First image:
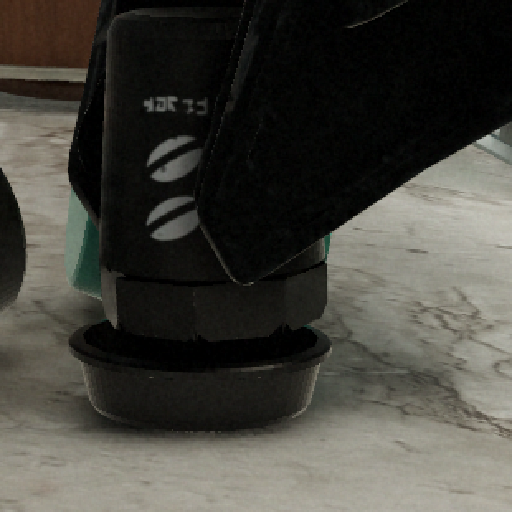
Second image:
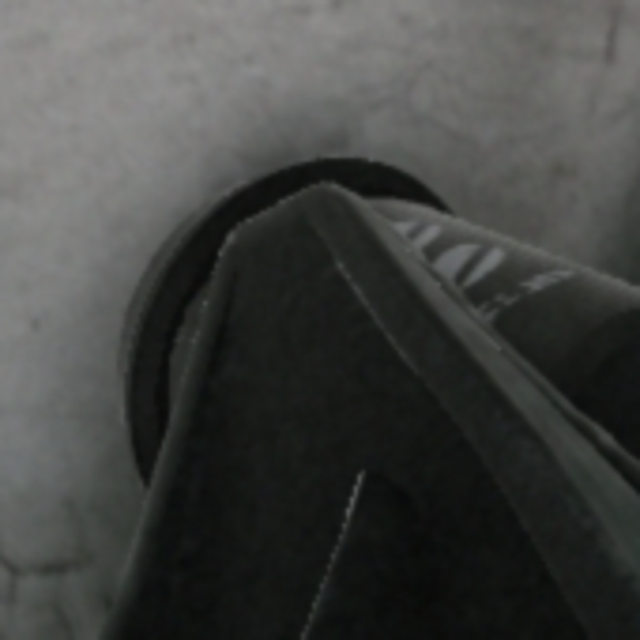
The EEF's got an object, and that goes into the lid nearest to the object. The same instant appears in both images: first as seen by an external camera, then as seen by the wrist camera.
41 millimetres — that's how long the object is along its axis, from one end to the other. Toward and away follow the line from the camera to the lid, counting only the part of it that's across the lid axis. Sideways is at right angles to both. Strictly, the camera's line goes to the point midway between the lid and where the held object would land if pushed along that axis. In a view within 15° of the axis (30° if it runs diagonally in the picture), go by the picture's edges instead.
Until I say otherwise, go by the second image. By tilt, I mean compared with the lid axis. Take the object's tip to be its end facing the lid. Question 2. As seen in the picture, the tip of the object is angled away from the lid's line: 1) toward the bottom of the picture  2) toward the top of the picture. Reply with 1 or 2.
1
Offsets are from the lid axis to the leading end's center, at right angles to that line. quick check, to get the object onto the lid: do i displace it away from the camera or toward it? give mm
away from the camera, 2.8 mm
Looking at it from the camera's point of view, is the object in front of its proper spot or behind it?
front
